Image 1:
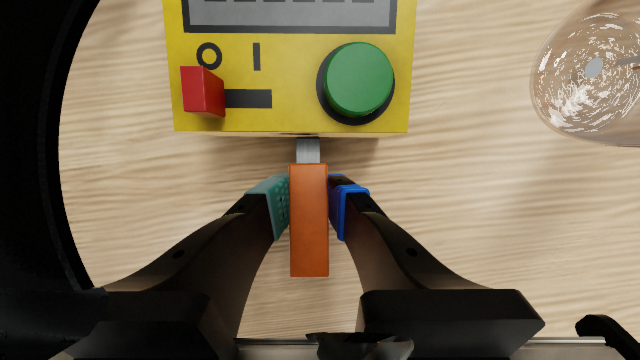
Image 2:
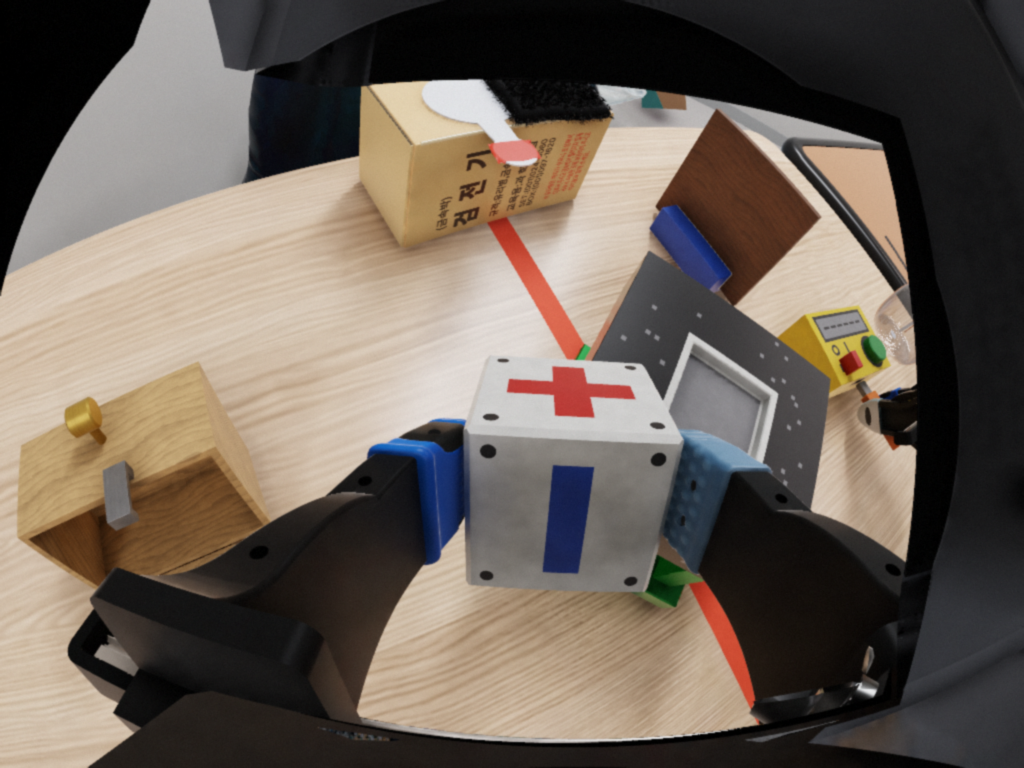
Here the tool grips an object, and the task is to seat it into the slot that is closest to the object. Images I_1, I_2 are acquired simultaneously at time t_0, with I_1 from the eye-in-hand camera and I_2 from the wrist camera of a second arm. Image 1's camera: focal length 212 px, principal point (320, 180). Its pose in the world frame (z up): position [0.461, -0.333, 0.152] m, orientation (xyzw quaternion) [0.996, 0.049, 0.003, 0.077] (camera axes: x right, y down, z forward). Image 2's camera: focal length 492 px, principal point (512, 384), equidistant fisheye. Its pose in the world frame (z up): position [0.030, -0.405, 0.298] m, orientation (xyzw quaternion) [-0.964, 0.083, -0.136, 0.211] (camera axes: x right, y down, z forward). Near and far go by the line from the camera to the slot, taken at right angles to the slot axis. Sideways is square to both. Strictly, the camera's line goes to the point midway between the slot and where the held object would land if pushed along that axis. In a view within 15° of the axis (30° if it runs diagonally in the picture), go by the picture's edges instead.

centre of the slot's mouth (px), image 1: (294, 134)
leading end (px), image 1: (308, 137)
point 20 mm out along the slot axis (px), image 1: (295, 173)
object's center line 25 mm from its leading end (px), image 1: (308, 184)
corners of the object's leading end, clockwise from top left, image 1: (295, 136), (320, 135), (320, 138), (296, 138)
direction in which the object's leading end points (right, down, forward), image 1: [-0.01, -1.00, 0.02]
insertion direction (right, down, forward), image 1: [0.01, -0.99, -0.15]
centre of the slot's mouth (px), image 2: (858, 381)
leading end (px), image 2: (859, 382)
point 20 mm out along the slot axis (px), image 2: (867, 400)
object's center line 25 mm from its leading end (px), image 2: (874, 404)
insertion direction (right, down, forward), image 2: [-0.30, -0.88, 0.36]
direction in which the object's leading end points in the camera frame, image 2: [-0.36, -0.79, 0.49]
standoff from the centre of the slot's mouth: 1.4 mm
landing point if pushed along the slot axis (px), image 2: (859, 381)
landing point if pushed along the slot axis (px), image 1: (308, 134)

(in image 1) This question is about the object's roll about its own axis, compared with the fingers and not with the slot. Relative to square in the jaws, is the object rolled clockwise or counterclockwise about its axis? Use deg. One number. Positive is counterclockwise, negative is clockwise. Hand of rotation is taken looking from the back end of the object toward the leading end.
0

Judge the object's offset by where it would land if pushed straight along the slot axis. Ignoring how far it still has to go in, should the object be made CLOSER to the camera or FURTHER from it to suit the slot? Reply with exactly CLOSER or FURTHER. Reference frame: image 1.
CLOSER

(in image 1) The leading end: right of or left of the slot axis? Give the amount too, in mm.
7.0 mm right

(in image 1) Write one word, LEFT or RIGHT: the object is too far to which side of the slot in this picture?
RIGHT

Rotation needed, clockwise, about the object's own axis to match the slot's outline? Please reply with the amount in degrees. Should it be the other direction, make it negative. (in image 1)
1

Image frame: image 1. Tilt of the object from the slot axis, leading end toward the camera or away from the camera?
away

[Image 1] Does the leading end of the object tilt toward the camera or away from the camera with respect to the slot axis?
away

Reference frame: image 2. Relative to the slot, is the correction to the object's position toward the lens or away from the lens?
Toward the lens

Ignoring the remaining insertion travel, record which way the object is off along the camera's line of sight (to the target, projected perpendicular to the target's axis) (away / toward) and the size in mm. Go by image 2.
Away, 7.5 mm
